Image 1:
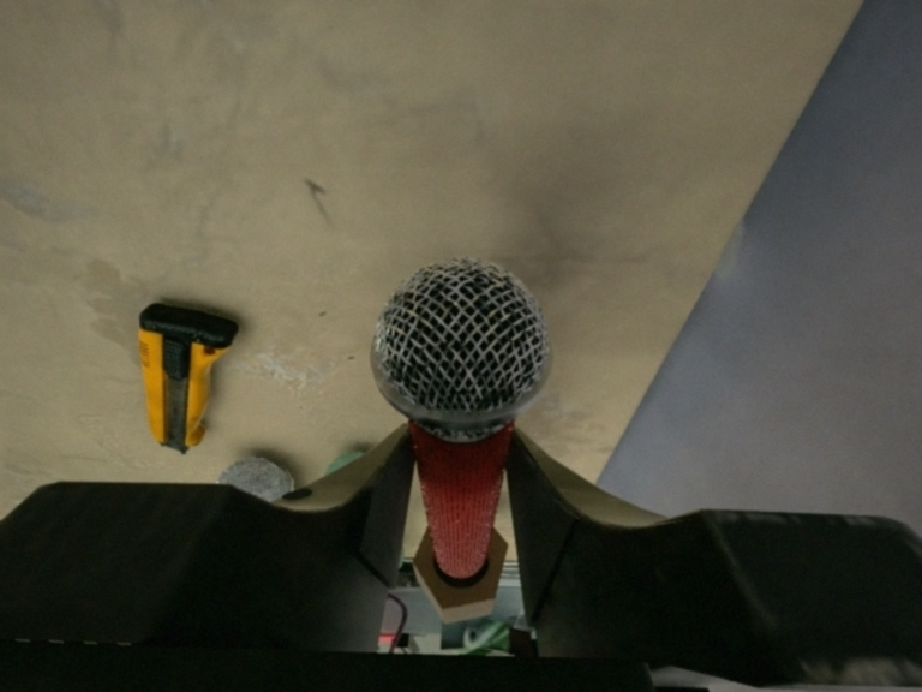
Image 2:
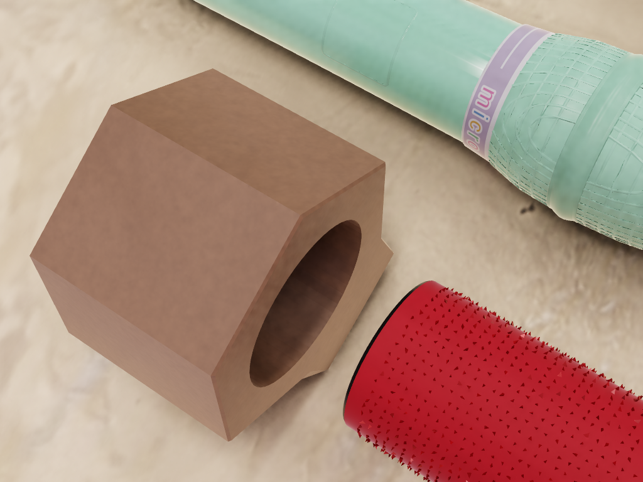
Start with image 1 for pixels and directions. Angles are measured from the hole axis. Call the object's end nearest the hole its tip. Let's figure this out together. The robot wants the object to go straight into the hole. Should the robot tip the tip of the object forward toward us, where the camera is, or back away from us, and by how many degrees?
Forward toward us, 3 degrees.

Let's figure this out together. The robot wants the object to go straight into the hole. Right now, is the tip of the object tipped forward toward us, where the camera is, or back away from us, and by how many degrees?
Back away from us, 3 degrees.

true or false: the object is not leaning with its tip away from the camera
false

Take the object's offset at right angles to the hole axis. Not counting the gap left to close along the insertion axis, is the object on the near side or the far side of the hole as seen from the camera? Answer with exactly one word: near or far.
near

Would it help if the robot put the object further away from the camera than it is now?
Yes
